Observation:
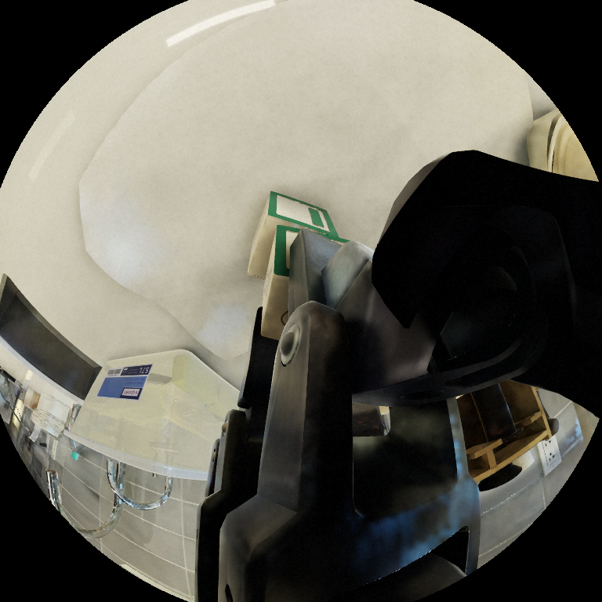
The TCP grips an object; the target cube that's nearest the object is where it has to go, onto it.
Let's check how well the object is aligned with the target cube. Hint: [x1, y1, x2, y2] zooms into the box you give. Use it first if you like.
[210, 150, 400, 340]
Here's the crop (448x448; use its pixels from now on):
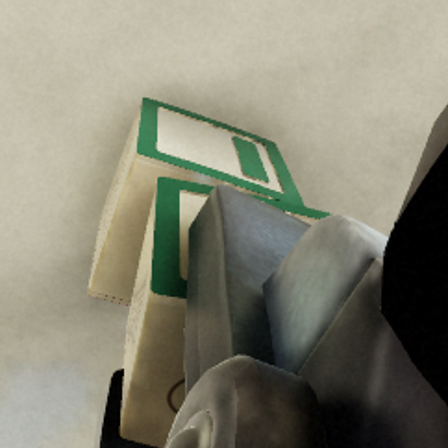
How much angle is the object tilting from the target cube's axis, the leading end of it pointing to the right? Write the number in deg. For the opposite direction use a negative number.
1
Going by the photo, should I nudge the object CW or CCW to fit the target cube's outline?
Nudge it 8° CW.
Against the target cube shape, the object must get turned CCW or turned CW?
CW
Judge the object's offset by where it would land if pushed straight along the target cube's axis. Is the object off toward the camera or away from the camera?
away from the camera
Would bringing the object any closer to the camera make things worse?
No
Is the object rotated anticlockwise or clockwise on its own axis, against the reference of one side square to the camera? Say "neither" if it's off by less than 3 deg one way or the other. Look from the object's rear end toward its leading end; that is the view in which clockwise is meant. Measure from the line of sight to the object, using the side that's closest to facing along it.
clockwise
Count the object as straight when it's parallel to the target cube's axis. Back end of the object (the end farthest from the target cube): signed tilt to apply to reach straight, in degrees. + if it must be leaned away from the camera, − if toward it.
2°
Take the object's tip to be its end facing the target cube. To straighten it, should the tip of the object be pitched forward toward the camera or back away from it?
The tip should be pitched forward toward the camera.
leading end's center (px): [226, 269]
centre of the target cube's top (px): [191, 253]
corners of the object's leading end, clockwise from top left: [157, 175], [337, 215], [279, 344], [127, 321]
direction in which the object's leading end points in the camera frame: [-0.06, -0.70, 0.72]
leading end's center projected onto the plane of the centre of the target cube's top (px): [224, 260]
